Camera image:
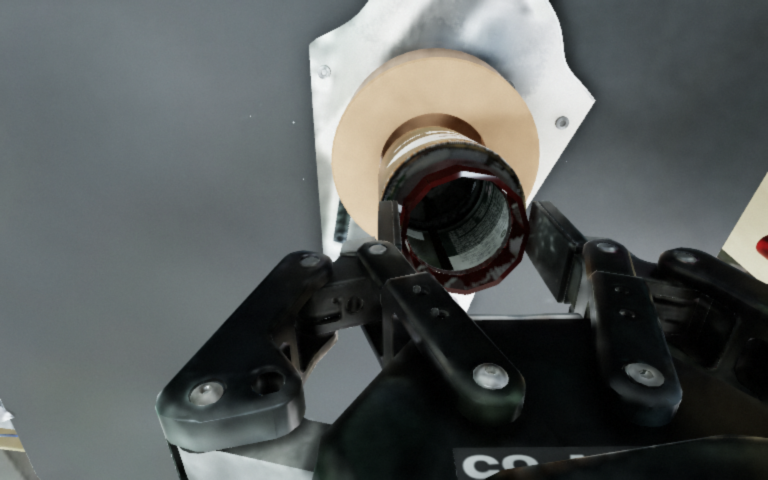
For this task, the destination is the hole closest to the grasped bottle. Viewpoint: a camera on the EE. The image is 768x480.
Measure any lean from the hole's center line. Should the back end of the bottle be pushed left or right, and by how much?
Left, 6°
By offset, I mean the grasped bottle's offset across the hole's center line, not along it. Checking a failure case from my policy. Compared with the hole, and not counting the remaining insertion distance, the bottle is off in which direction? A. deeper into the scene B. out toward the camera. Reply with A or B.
A
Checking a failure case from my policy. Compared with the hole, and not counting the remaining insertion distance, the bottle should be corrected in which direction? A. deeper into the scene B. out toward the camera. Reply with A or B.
B
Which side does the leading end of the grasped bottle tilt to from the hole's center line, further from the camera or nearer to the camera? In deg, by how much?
further, 10 deg
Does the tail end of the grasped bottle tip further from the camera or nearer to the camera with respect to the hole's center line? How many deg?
nearer, 10 deg
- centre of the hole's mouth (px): (433, 167)
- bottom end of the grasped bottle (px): (429, 178)
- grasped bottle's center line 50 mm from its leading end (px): (441, 197)
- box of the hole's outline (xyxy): [379, 113, 488, 216]
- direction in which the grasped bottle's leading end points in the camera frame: [-0.02, -0.32, 0.95]
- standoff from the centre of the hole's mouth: 6.2 mm
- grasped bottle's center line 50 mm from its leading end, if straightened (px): (432, 215)
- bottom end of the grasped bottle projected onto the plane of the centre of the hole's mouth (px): (429, 174)
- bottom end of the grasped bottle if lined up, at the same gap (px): (434, 171)
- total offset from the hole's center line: 5.3 mm
